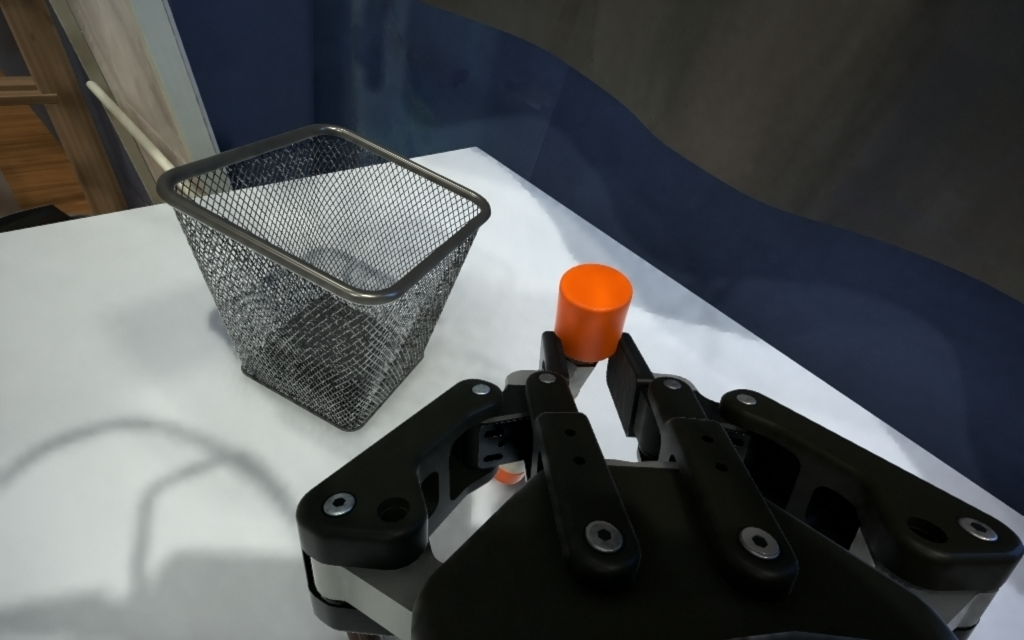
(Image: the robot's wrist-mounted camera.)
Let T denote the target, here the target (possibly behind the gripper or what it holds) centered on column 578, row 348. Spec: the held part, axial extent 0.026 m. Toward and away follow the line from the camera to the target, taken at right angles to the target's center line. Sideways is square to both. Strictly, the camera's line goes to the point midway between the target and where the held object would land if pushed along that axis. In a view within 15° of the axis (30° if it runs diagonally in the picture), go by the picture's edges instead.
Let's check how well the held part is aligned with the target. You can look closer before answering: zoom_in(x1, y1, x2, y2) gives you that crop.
zoom_in(520, 250, 650, 380)
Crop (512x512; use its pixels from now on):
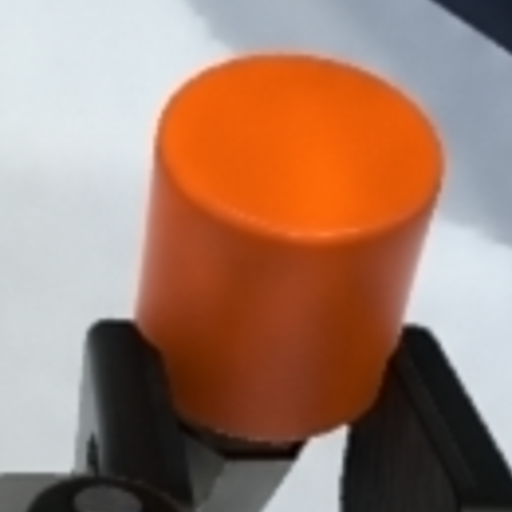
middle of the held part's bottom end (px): (259, 348)
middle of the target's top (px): (231, 388)
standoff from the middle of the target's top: 6.1 mm
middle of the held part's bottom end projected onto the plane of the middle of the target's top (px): (234, 389)
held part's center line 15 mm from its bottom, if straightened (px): (325, 236)
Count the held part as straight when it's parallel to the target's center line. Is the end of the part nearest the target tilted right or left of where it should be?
right
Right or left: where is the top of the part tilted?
left
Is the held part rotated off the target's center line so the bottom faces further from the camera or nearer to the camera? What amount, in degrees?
9 degrees further
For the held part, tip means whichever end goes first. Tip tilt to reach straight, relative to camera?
9° toward the camera.
